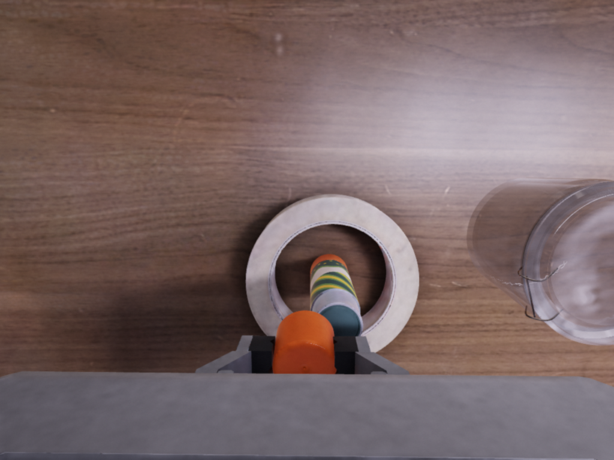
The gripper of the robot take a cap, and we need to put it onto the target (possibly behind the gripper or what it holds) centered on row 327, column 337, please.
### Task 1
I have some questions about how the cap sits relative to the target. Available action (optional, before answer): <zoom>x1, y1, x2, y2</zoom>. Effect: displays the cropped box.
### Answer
<zoom>230, 260, 410, 440</zoom>
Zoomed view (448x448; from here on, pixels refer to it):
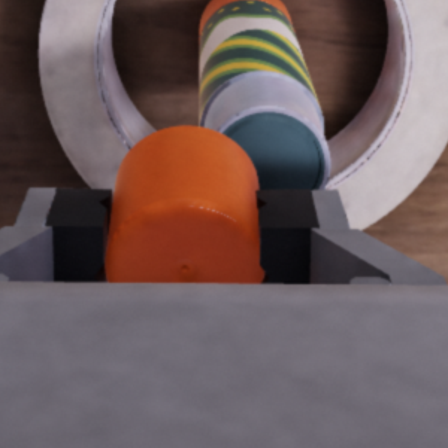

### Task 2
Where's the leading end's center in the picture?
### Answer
(187, 188)

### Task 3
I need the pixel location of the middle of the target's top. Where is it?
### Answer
(267, 166)

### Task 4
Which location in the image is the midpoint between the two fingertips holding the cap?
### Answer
(184, 222)

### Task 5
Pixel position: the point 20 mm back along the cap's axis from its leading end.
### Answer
(185, 255)

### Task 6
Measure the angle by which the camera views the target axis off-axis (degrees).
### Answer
23 degrees

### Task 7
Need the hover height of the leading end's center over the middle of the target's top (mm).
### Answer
8 mm

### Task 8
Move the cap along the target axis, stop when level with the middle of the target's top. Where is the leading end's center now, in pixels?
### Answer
(187, 171)

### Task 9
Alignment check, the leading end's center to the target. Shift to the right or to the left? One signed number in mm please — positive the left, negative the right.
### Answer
-15

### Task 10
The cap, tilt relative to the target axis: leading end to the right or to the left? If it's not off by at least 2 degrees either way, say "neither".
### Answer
neither

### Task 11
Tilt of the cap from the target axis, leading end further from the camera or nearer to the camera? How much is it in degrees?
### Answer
nearer, 8 degrees
